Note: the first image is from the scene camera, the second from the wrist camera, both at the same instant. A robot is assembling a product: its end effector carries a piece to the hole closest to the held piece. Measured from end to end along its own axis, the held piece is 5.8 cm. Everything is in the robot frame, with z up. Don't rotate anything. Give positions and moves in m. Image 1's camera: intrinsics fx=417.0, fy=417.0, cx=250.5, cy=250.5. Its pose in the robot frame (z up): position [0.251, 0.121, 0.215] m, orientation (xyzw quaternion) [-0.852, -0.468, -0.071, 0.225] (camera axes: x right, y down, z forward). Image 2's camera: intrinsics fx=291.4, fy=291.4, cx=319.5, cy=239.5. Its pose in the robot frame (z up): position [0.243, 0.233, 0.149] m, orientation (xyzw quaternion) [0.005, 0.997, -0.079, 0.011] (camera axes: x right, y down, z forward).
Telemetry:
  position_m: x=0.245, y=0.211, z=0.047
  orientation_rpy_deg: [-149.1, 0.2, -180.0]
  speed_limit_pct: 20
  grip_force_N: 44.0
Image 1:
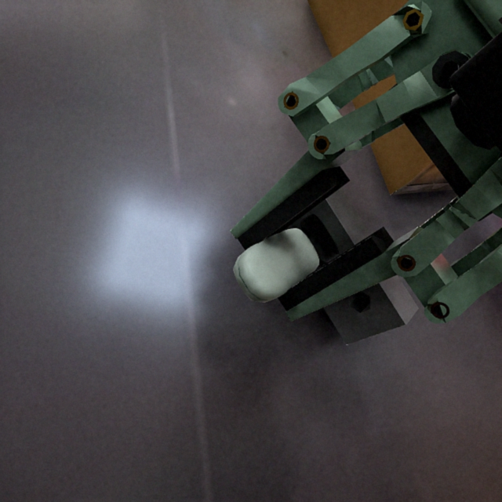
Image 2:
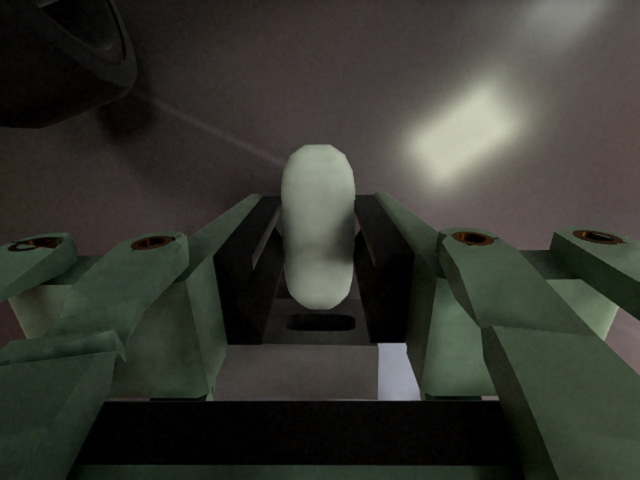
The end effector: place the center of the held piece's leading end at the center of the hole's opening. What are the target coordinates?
x=0.245, y=0.216, z=0.051
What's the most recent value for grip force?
44.0 N
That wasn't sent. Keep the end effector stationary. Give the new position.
x=0.245, y=0.211, z=0.047
